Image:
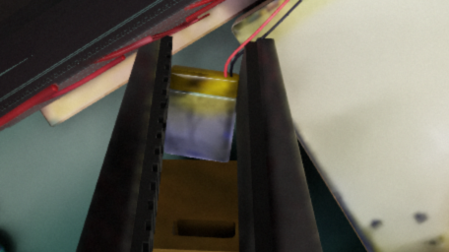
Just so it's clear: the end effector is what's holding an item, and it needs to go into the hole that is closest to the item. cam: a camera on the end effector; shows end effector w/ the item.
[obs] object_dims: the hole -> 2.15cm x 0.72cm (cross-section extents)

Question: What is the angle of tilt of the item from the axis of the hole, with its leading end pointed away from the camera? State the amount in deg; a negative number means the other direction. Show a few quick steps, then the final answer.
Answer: Leading end at (196, 154)
30 mm back along its center line: (205, 68)
If it were straight, that would be at (189, 72)
The difference has a component of 4.0 px away from the camera
At about 2.07 px/mm, that's 4.0 / 2.07 = 1.9 mm
Its rear end leans asin(1.9 / 30) = 4° that way, so its leading end points towards the camera
=> -4

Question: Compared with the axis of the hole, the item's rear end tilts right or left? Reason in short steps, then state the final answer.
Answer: Leading end at (196, 154)
30 mm back along its center line: (205, 68)
If it were straight, that would be at (189, 72)
The difference has a component of 16.2 px right
At about 3.7 px/mm, that's 16.2 / 3.7 = 4.4 mm
Its rear end leans asin(4.4 / 30) = 8° that way, so its leading end points left
=> Right

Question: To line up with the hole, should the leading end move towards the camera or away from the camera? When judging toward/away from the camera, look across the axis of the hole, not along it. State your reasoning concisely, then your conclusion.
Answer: Leading end at (196, 154), hole at (203, 228)
Gap along the axis ≈ 33.2 mm
Pushed straight in, it lands at (203, 224)
Its miss has a component of 4.1 px away from the camera
Scale that way ≈ 2.38 px/mm
Offset = 4.1 / 2.38 = 1.7 mm
=> Towards

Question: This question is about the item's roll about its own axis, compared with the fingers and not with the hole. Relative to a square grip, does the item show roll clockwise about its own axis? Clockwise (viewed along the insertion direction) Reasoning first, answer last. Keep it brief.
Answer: Across its leading end, its midline runs from (164, 148) to (229, 159)
Square in the fingers, that would run from (164, 151) to (229, 156)
So it's rolled about 7° clockwise
=> Yes

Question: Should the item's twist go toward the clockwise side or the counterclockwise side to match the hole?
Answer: counterclockwise
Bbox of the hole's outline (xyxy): [171, 218, 235, 238]
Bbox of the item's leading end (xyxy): [163, 143, 230, 164]
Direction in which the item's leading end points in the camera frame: [-0.08, 0.85, 0.52]
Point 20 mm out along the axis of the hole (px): (200, 188)
